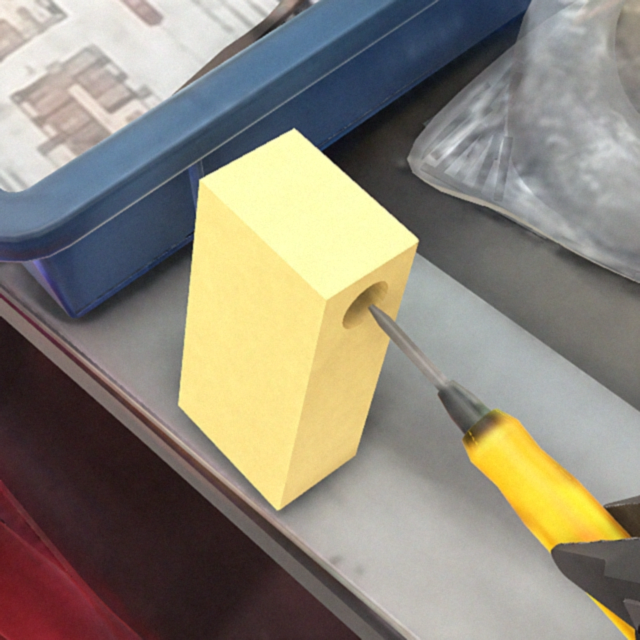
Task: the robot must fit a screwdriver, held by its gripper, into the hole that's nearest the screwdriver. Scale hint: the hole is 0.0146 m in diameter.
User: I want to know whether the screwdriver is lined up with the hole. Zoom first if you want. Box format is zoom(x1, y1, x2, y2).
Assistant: zoom(320, 220, 540, 440)
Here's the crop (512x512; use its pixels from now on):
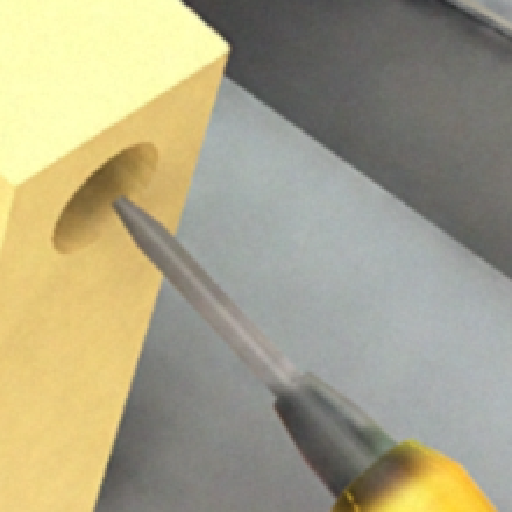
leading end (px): (117, 200)
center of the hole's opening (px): (105, 198)
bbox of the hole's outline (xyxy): [52, 142, 157, 253]
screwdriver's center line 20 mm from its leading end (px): (249, 343)
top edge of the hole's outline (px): (155, 145)
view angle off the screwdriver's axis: 74°
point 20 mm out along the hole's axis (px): (242, 327)
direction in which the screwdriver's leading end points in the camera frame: [-0.64, -0.71, 0.30]
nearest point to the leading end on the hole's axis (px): (114, 207)
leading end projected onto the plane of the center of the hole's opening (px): (108, 192)

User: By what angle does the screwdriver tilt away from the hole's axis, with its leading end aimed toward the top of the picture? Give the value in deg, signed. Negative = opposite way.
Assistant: 4

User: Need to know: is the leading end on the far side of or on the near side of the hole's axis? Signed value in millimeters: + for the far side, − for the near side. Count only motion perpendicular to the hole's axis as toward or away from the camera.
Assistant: -0.7

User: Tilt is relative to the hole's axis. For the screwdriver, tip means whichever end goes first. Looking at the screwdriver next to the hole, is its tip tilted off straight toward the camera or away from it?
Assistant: Its tip is tilted off toward the camera.

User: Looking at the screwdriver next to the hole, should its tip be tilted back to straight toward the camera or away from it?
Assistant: Its tip should be tilted back away from the camera.

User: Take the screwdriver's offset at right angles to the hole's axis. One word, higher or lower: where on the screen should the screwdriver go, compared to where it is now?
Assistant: lower

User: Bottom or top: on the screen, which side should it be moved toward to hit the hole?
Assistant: bottom
